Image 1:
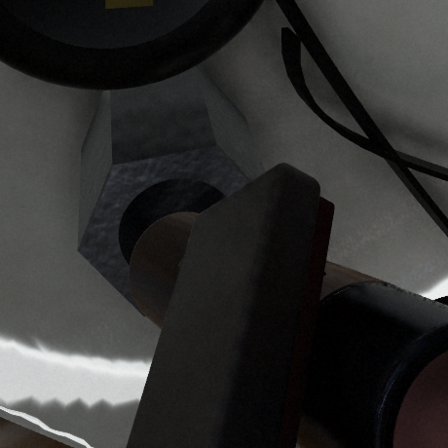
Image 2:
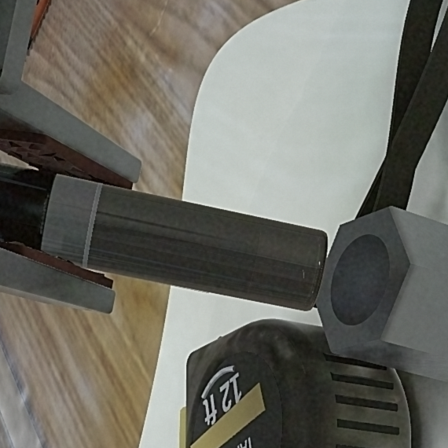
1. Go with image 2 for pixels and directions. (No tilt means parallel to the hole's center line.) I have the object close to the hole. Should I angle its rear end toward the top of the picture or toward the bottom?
Top
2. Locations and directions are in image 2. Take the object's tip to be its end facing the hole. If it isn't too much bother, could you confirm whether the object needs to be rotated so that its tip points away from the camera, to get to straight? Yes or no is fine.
Yes
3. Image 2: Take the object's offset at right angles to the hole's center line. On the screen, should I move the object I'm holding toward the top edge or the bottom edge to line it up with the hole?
top
